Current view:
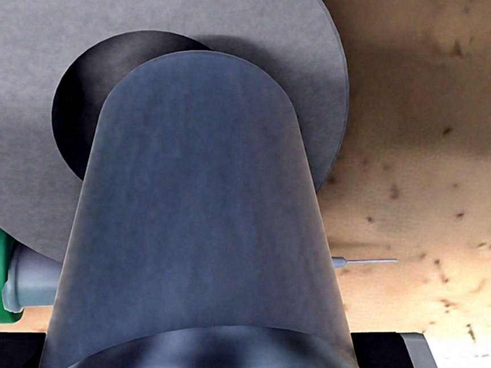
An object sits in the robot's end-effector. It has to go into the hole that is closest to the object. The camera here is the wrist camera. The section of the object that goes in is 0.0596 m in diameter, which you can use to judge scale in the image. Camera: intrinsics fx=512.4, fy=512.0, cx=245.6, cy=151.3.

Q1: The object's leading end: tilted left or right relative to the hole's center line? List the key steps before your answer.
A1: Leading end at (199, 131)
50 mm back along its center line: (200, 264)
If it were straight, that would be at (216, 234)
The difference has a component of 17.6 px left
At about 4.4 px/mm, that's 17.6 / 4.4 = 4.0 mm
Its rear end leans asin(4.0 / 50) = 5° that way, so its leading end points right
Final answer: Right
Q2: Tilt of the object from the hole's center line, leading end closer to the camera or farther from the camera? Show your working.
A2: If it were straight, the object would be seen about 28° from end-on
It's seen about 38° from end-on
Its rear end leans 38 - 28 = 10° farther from the camera, so its leading end points closer to the camera
Final answer: Closer
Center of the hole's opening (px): (153, 125)
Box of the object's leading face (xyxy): [102, 47, 293, 198]
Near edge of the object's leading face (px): (194, 47)
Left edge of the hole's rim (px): (53, 133)
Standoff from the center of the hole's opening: 5.6 mm
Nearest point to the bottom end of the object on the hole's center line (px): (153, 134)
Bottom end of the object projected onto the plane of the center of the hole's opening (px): (198, 123)
